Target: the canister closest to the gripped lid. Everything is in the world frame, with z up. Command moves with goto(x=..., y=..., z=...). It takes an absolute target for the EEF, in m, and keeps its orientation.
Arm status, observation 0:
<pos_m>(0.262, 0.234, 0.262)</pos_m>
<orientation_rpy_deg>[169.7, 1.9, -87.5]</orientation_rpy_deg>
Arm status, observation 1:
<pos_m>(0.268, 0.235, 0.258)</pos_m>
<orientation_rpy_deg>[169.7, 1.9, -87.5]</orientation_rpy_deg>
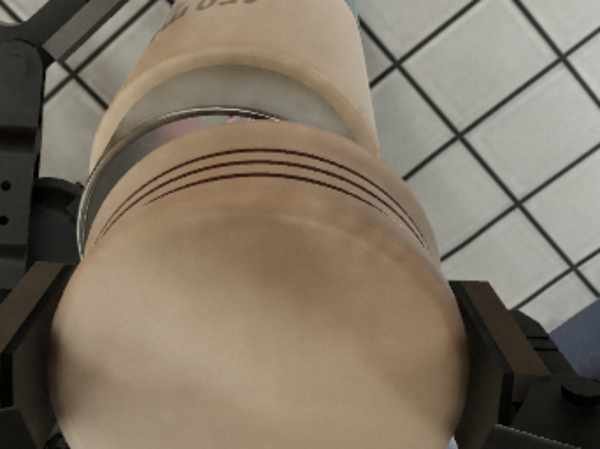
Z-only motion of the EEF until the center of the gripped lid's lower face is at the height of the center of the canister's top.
goto(x=0.268, y=0.235, z=0.250)
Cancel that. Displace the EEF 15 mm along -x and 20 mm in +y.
goto(x=0.253, y=0.255, z=0.258)
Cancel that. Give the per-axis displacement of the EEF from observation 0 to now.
(0.006, 0.001, -0.004)
